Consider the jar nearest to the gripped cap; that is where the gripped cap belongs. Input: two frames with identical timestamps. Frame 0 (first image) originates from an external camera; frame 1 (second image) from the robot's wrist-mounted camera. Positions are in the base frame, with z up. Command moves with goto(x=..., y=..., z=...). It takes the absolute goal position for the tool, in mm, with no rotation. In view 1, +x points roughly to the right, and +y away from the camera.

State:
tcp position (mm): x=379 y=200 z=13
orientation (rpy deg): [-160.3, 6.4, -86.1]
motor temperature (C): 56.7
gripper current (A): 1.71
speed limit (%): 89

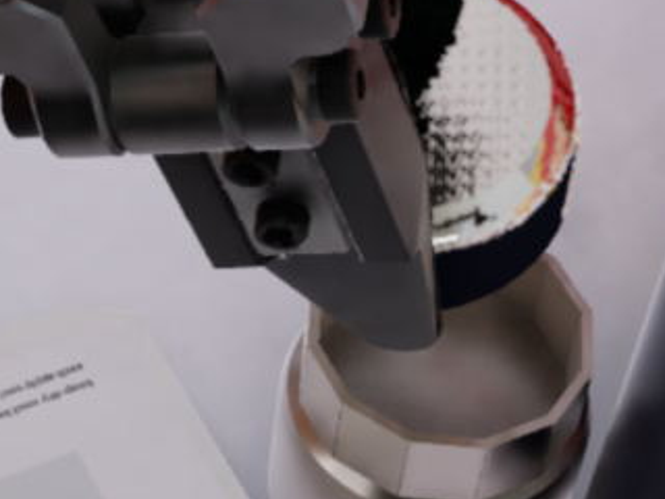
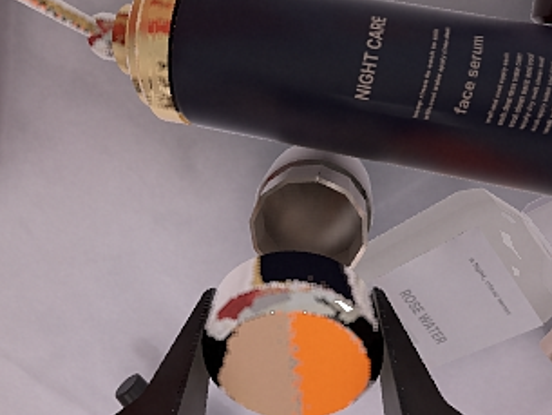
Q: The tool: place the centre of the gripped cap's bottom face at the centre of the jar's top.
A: goto(x=389, y=200, z=-14)
